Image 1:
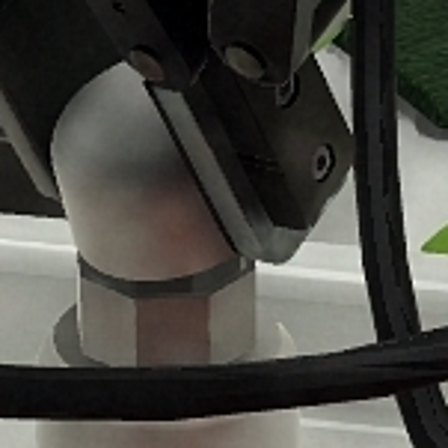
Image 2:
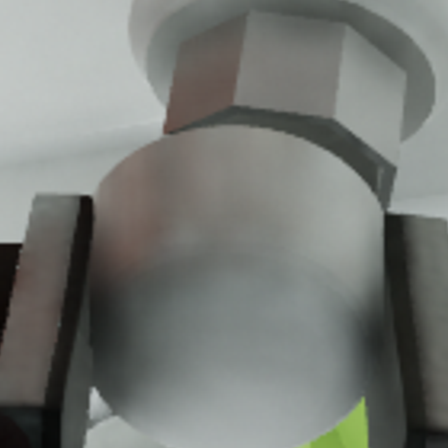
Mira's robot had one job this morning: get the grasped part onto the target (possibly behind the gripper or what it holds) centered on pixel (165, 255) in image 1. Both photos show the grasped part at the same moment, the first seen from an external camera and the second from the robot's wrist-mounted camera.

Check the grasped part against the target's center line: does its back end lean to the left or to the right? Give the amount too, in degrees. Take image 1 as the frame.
Left, 16°
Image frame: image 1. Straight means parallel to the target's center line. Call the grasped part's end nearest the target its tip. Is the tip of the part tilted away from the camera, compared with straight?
Yes
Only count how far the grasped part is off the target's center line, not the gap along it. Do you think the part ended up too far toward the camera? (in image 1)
Yes
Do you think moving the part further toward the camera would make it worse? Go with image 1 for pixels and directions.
Yes
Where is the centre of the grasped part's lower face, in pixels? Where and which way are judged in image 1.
x=182, y=200
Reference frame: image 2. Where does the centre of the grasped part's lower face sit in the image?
x=234, y=252
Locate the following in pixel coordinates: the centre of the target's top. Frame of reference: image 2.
x=275, y=178
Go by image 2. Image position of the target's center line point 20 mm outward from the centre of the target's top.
x=251, y=345
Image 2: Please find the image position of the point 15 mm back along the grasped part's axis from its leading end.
x=229, y=353
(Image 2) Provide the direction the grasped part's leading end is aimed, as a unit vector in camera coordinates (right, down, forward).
[0.04, -0.56, 0.83]
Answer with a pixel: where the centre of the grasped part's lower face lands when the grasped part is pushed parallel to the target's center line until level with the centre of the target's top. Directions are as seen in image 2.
x=246, y=174
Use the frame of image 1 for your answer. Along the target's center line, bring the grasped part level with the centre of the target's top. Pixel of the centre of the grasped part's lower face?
x=182, y=261
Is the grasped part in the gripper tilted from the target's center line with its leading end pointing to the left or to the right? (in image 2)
Left
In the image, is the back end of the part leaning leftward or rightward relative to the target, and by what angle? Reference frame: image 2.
Rightward, 4°
